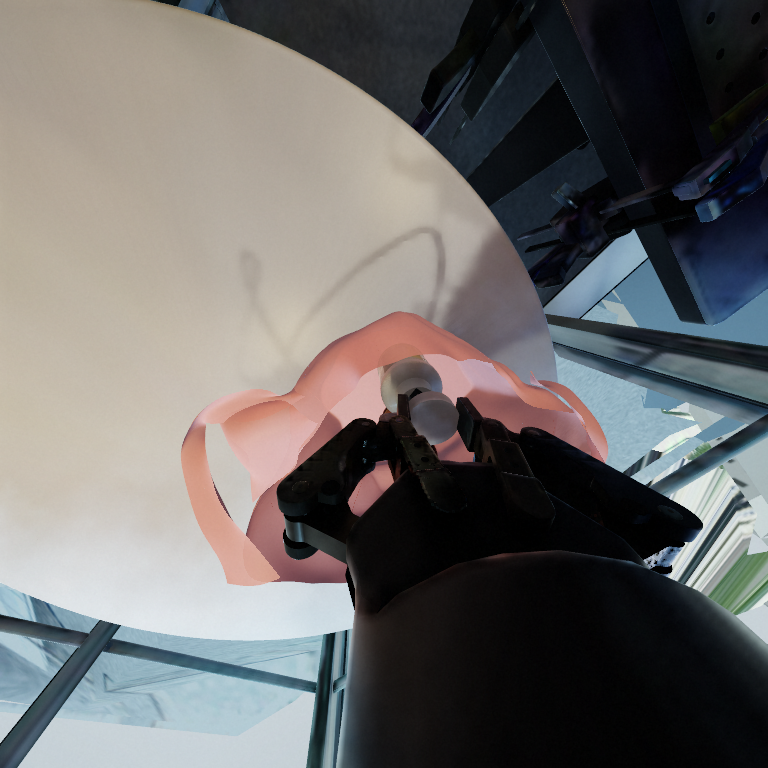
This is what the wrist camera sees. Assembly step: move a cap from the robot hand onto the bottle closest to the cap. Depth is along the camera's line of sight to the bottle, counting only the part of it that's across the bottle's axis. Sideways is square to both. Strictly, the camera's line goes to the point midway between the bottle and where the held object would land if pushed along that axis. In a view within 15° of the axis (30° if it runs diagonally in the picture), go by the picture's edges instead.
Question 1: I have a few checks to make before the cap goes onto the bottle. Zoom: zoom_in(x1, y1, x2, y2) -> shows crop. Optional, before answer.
zoom_in(370, 340, 470, 440)
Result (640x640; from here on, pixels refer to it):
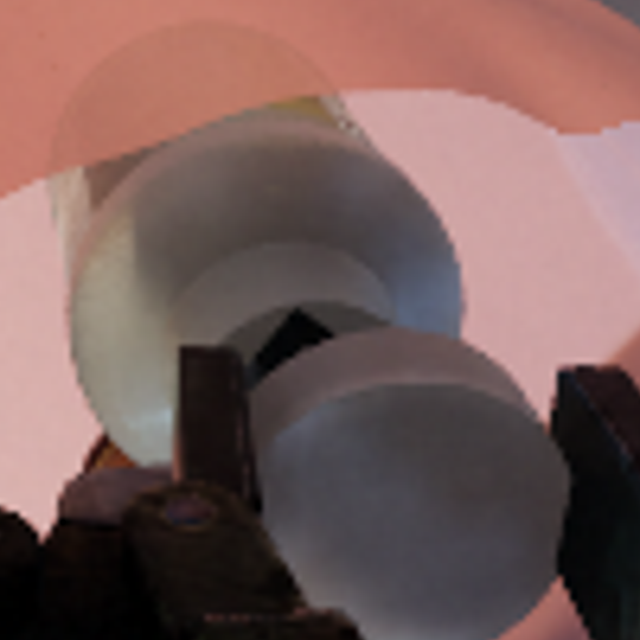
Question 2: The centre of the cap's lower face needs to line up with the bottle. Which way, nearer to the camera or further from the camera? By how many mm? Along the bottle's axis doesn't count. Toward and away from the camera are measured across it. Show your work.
Leading end at (377, 475), bottle at (306, 415)
Gap along the axis ≈ 9.3 mm
Pushed straight on, it lands at (358, 436)
Its miss has a component of 39.8 px further from the camera
Scale that way ≈ 6.93 px/mm
Offset = 39.8 / 6.93 = 5.7 mm
Answer: nearer, 5.7 mm
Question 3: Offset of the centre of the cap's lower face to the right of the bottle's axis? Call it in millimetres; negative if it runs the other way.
4.7
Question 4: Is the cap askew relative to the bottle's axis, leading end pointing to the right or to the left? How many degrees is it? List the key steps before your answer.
Leading end at (377, 475)
10 mm back along its center line: (396, 524)
If it were straight, that would be at (400, 522)
The difference has a component of 4.4 px to the left
At about 9.03 px/mm, that's 4.4 / 9.03 = 0.5 mm
Its rear end leans asin(0.5 / 10) = 3° that way, so its leading end points to the right
Answer: right, 3 deg
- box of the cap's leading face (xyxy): [213, 328, 542, 609]
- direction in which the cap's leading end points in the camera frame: [-0.03, -0.42, 0.91]
